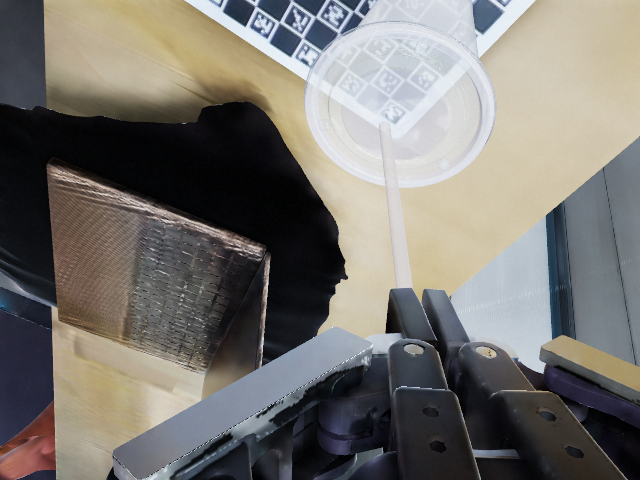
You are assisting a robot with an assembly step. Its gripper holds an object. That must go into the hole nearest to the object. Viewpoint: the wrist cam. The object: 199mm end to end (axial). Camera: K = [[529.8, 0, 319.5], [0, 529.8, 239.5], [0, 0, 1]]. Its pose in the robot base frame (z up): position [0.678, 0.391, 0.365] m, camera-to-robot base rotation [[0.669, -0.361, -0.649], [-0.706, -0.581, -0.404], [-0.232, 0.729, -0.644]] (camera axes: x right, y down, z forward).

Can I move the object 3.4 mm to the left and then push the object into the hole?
No. That move goes the wrong way. Swing the object's tail end 11° to the left and 9° further from the camera, pivoting on its leading end. Shift the object 3.4 mm to the right. Then slide it straight in.

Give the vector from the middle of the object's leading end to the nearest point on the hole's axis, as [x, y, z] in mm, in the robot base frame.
[2.9, -2.0, 0.0]

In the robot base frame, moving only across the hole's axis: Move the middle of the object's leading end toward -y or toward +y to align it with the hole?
-y

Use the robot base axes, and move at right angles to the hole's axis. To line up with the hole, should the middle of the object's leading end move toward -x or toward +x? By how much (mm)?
+x, 2.9 mm

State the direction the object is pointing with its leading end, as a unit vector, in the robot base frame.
[-0.23, 0.06, -0.97]

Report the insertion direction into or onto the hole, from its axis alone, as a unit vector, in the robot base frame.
[0.00, 0.00, -1.00]
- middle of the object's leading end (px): (384, 125)
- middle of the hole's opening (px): (392, 118)
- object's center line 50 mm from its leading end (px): (391, 180)
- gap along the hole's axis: 6.4 mm
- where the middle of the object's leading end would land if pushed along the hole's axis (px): (386, 118)
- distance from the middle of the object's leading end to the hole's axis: 3.5 mm
